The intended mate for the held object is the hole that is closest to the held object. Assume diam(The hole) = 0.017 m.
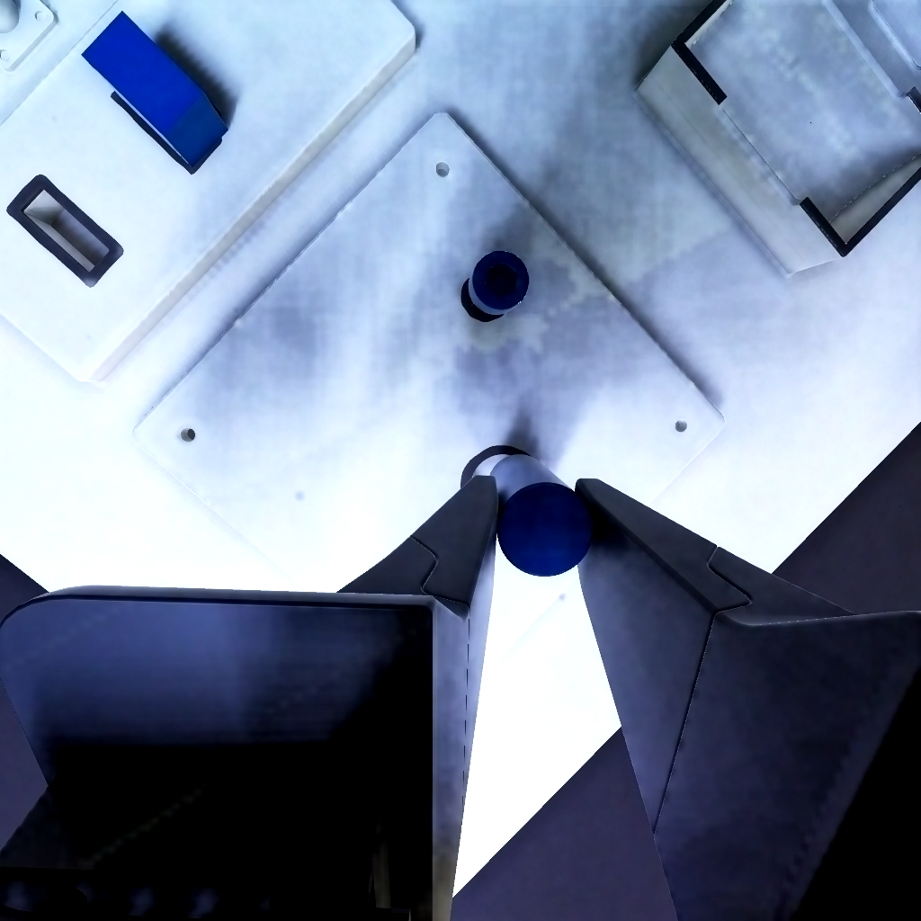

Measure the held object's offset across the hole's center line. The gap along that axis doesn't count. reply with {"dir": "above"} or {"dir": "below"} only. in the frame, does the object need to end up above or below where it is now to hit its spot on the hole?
{"dir": "below"}
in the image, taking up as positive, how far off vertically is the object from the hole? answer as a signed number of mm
+1.1 mm
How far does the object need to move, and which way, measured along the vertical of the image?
1.1 mm toward the bottom
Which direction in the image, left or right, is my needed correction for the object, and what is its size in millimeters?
Left, 3.3 mm
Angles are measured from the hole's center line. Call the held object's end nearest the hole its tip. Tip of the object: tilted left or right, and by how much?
Right by 7°
